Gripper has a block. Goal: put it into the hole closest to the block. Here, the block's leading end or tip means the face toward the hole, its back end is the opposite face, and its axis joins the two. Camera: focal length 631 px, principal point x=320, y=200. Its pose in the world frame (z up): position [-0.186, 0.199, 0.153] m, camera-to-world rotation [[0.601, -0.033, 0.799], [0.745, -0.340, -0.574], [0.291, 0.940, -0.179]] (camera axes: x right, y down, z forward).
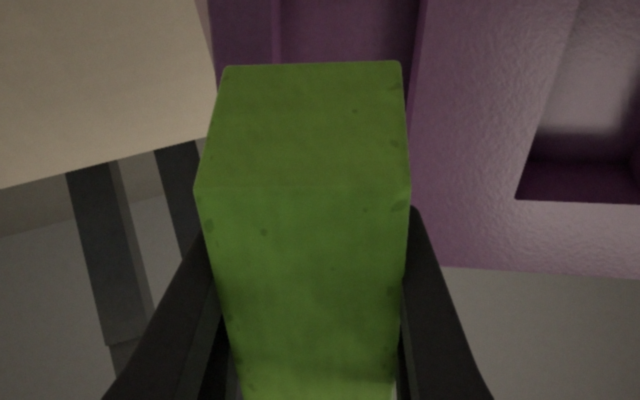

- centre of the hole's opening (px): x=342, y=82
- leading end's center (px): x=317, y=198
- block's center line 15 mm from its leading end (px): x=313, y=261
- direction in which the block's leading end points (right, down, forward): [0.04, -0.72, 0.70]
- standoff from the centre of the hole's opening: 40.7 mm
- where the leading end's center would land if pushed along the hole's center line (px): x=330, y=81
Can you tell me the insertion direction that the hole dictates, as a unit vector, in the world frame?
[0.65, -0.14, -0.75]
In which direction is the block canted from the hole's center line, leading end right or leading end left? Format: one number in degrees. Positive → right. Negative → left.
-2
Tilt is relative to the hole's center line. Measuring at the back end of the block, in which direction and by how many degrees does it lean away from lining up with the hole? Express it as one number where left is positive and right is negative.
-2°
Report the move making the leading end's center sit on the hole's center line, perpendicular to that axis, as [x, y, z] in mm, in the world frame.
[1.8, 1.9, 1.2]
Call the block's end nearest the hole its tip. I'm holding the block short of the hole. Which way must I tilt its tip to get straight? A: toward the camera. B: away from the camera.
B
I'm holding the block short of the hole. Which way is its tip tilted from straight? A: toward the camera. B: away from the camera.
A
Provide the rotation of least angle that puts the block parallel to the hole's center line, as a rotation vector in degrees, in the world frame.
[-1, -4, 0]
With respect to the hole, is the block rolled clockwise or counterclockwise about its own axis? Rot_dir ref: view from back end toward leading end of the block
counterclockwise
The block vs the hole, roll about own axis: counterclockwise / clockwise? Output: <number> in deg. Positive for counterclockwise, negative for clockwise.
3
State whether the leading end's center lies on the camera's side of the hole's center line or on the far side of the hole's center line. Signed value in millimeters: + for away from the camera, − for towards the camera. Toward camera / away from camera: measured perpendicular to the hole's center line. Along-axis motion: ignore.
-0.2
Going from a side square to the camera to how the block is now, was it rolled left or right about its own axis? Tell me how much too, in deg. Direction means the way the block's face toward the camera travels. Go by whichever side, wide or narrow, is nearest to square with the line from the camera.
5 deg left
